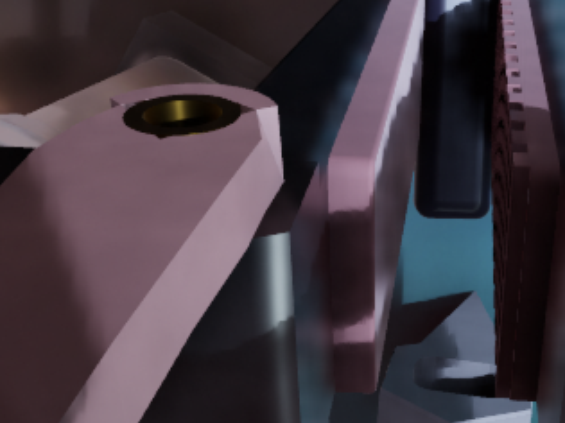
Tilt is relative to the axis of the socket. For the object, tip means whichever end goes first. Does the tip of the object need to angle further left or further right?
Further left

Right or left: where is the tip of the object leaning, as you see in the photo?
right

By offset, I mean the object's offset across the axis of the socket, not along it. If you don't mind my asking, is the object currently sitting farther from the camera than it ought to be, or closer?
farther

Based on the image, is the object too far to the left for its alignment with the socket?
Yes

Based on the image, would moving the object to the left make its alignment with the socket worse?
Yes

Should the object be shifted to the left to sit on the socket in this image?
No

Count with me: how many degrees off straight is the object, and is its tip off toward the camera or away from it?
10 degrees, toward the camera.

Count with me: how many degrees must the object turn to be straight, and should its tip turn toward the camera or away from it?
10 degrees, away from the camera.

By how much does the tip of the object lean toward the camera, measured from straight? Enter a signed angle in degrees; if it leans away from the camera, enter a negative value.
10°
